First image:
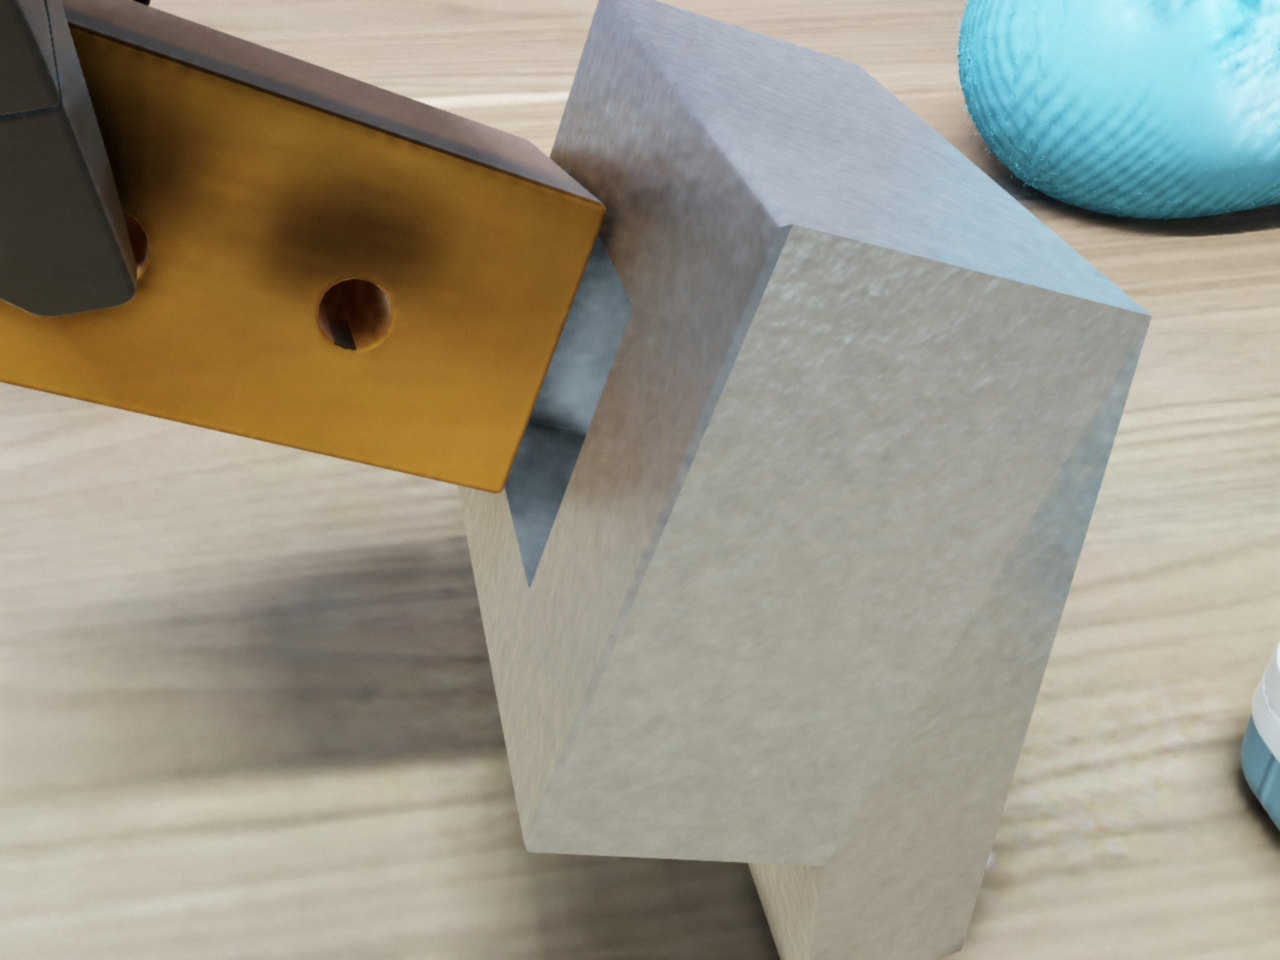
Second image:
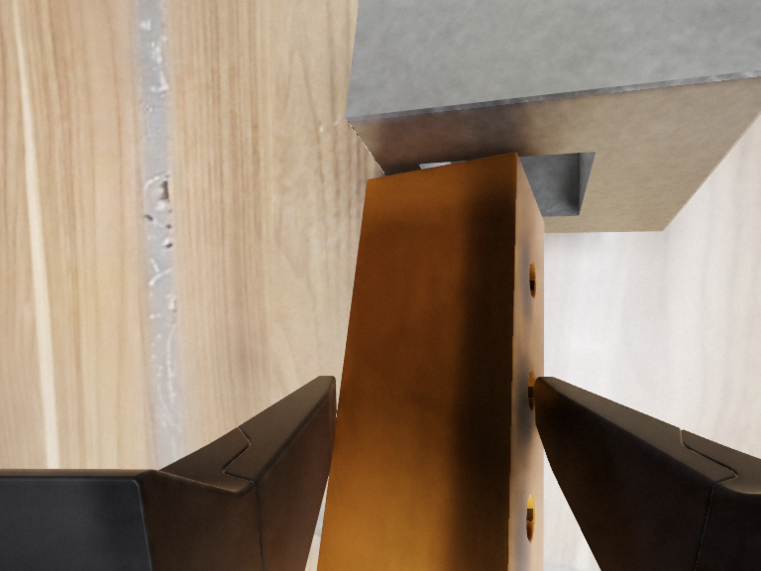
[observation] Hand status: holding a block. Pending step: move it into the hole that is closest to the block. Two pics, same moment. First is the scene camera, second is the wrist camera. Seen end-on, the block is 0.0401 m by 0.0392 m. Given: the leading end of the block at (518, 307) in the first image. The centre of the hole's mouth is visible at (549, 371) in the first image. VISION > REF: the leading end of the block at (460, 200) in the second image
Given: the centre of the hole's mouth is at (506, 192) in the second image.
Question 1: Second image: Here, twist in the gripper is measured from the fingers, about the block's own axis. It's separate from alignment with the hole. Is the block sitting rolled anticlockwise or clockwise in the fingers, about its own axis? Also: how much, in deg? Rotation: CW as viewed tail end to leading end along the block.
28° anticlockwise

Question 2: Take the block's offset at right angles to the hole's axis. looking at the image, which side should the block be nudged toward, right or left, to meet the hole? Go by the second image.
right

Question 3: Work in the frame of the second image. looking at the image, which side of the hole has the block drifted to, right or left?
left

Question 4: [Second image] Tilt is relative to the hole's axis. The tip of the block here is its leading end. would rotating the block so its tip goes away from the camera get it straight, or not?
no

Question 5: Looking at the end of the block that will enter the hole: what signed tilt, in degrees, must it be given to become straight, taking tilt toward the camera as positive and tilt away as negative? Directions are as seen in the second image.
5°

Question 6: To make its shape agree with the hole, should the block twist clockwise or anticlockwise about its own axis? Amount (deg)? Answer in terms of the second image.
10° clockwise

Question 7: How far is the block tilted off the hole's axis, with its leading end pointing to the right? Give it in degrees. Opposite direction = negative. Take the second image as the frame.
0

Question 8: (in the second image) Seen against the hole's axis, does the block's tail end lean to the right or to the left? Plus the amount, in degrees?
0°

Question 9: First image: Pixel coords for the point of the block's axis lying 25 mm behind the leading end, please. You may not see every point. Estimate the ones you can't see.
(339, 255)

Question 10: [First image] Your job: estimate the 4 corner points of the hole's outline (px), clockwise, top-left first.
(567, 168), (633, 307), (529, 590), (487, 417)

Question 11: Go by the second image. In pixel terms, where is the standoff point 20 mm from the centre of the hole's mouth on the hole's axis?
(503, 260)

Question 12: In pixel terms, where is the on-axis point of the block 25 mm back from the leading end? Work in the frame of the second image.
(455, 283)

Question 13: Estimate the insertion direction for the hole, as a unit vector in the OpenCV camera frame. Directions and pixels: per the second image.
[0.09, -0.98, 0.19]

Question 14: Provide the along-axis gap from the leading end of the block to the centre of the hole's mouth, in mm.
2.9

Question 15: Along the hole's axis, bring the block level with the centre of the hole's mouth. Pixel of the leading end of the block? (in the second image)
(460, 191)

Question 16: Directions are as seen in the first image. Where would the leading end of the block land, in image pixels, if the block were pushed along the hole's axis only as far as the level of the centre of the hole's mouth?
(538, 311)

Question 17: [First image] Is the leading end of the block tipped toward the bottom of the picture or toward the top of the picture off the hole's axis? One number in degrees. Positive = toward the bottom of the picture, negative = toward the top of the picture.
4
